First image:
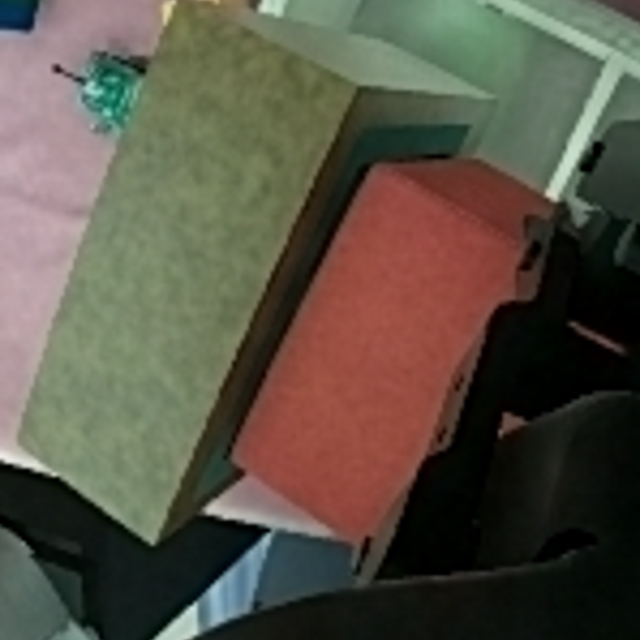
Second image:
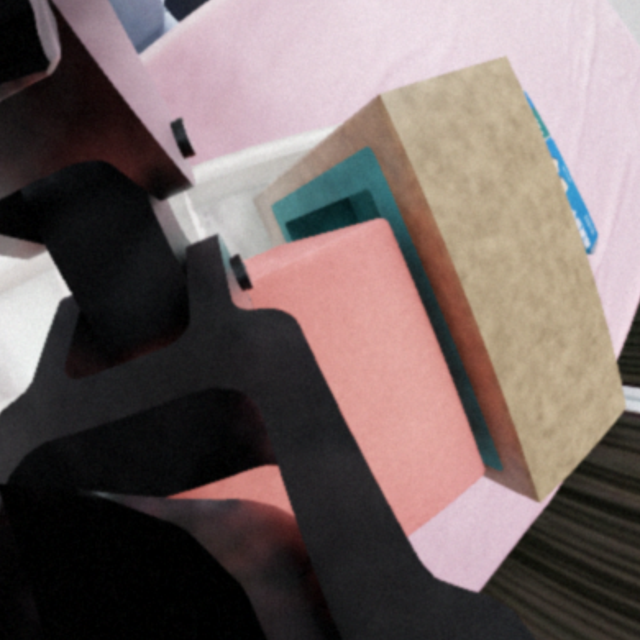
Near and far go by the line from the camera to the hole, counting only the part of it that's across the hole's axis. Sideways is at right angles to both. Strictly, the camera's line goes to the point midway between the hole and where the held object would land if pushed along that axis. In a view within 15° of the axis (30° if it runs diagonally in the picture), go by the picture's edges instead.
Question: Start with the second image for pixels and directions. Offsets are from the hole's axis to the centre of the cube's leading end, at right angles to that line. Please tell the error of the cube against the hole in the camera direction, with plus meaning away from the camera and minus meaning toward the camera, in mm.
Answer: -7.8 mm
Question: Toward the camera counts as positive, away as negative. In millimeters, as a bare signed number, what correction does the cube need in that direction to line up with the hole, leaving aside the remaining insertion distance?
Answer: -7.8
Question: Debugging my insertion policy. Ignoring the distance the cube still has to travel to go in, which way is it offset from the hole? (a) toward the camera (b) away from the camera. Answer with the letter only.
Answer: a
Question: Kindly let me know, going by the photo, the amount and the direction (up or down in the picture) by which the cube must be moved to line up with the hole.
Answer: Up, 7.9 mm
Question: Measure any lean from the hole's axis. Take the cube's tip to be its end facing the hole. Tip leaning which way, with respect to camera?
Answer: Away from the camera.
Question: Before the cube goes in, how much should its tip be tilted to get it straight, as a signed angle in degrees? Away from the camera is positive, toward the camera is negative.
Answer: -3.9°
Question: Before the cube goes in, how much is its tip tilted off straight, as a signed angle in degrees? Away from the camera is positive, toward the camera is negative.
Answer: +3.9°
